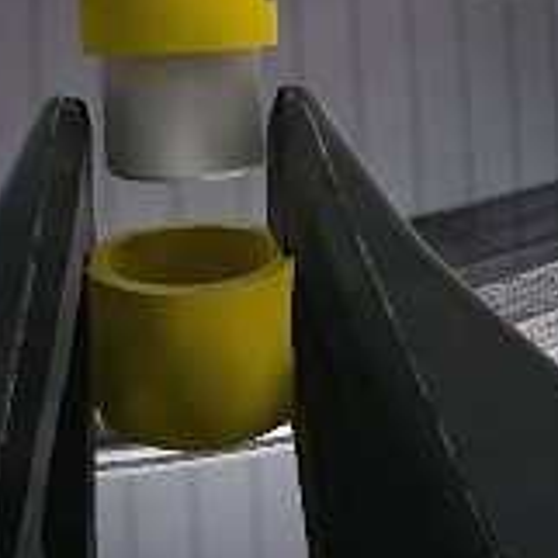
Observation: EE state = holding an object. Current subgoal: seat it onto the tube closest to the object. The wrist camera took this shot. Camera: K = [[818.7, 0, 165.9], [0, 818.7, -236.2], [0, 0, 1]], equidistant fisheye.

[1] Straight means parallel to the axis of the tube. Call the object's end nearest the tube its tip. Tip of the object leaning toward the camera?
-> Yes
